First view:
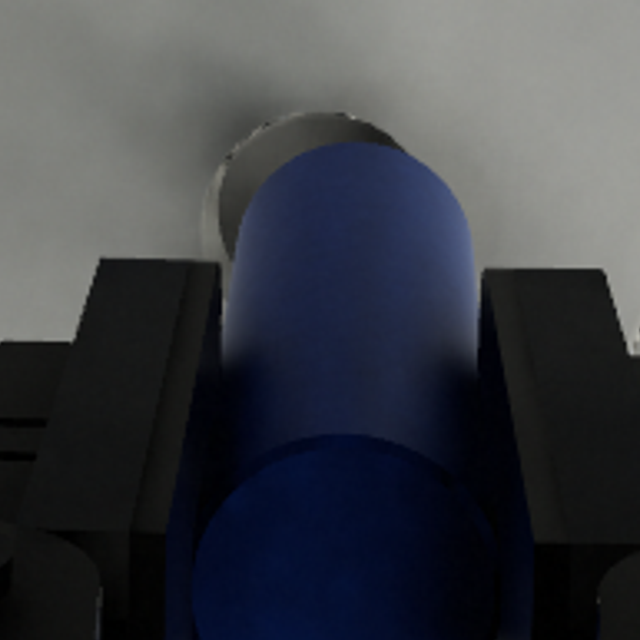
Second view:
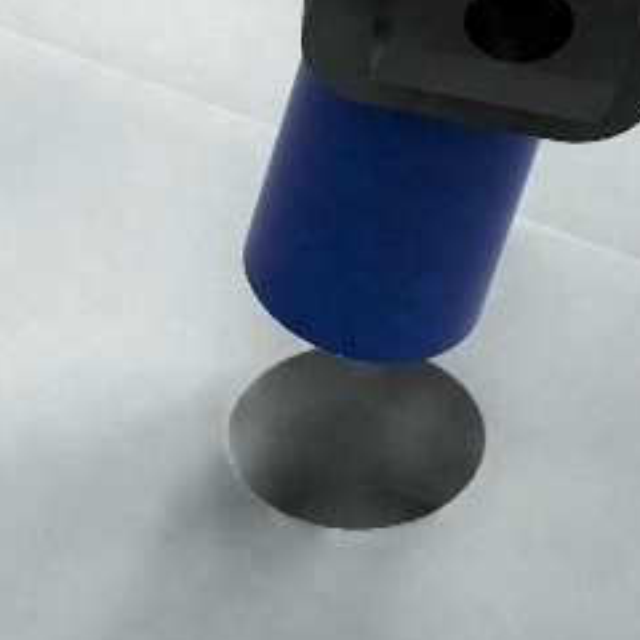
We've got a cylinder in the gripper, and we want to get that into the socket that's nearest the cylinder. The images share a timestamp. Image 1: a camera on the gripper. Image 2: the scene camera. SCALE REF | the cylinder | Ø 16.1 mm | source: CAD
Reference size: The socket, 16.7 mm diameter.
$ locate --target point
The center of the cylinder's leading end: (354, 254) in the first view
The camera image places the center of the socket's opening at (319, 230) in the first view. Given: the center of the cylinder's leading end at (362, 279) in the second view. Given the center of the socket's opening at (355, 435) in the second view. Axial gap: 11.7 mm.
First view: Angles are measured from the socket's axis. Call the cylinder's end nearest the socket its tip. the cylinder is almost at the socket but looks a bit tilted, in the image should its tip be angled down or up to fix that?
its tip should be angled down.
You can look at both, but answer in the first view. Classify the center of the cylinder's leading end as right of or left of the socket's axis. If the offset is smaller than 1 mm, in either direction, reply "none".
Right
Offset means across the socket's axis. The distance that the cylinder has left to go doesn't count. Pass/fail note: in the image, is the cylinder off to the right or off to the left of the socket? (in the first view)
Off to the right
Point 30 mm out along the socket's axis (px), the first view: (301, 288)
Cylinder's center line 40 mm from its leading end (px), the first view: (345, 512)
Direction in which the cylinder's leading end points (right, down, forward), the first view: [0.02, -0.11, 0.99]
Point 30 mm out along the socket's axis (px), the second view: (360, 105)
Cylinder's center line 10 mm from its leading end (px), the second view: (397, 171)
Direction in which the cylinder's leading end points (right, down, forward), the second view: [-0.17, 0.69, 0.70]
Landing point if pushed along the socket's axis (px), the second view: (359, 404)
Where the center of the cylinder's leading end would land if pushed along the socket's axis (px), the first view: (358, 234)
